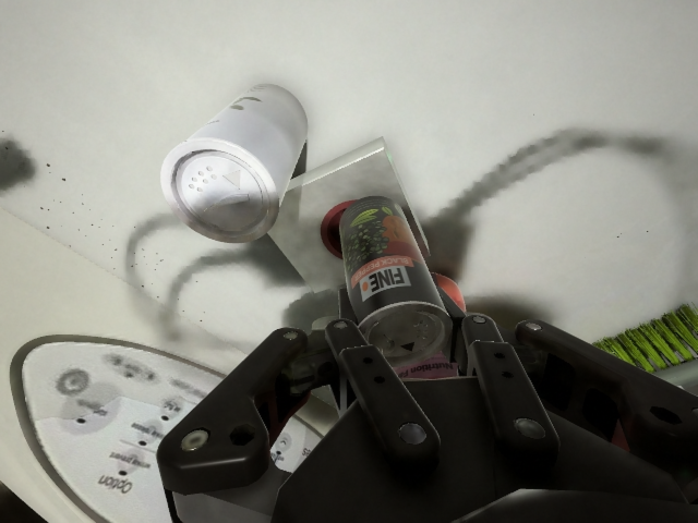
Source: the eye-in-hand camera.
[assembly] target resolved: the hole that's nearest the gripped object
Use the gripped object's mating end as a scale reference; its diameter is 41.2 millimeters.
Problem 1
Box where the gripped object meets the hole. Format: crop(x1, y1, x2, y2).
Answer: crop(240, 90, 540, 390)
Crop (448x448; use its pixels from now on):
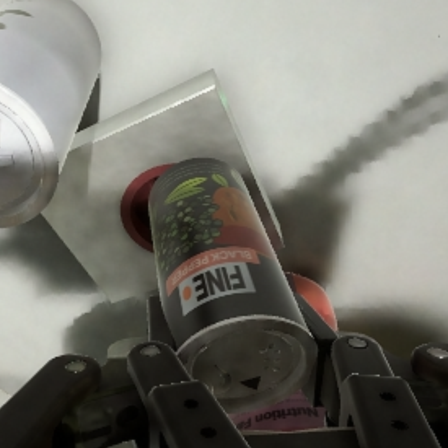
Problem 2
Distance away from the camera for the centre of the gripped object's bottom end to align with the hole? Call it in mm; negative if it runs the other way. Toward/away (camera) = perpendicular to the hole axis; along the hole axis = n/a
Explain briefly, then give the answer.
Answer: Leading end at (197, 201), hole at (177, 214)
Gap along the axis ≈ 4.6 mm
Pushed straight in, it lands at (197, 195)
Its miss has a component of 19.1 px nearer to the camera
Scale that way ≈ 1.92 px/mm
Offset = 19.1 / 1.92 = 9.9 mm
Answer: +9.9
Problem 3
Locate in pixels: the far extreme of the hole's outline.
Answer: (177, 251)
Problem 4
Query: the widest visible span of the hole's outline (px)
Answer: 96 px
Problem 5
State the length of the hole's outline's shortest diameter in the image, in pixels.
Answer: 78 px
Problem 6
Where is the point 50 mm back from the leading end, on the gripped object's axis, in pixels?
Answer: (219, 282)
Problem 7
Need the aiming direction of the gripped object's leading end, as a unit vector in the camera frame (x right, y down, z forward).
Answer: [-0.09, -0.63, 0.77]
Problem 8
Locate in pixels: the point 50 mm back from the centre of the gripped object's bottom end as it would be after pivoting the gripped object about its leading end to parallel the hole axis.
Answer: (198, 284)
